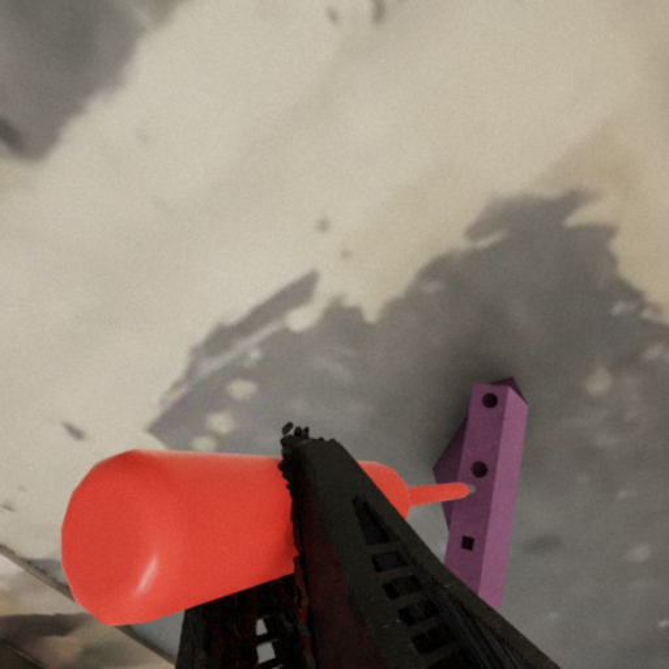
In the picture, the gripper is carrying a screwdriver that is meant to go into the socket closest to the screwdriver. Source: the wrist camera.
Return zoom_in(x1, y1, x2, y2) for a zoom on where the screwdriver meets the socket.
zoom_in(420, 420, 560, 560)
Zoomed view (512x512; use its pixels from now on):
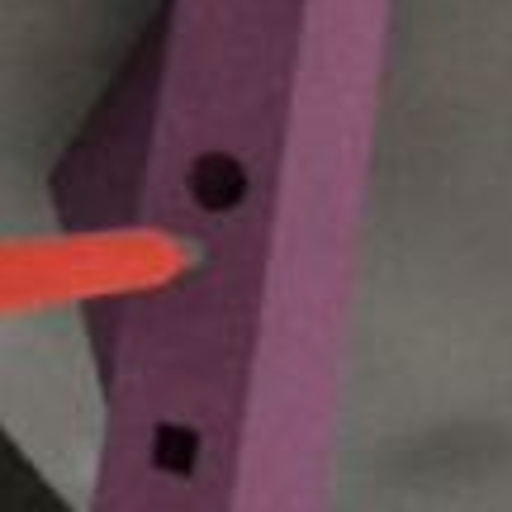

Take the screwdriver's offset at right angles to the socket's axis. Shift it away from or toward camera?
Away

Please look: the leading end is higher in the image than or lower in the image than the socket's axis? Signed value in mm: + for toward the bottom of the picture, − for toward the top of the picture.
8

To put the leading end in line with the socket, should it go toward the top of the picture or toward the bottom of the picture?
up

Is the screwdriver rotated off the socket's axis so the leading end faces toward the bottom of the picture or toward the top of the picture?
up

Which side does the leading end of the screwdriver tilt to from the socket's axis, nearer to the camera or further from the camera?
further

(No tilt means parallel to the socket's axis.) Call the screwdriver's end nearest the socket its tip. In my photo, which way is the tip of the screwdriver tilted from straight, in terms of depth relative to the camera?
Away from the camera
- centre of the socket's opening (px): [216, 181]
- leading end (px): [190, 250]
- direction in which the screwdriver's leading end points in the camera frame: [0.50, 0.19, 0.84]
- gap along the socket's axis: 17 mm
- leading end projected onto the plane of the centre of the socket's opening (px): [236, 270]
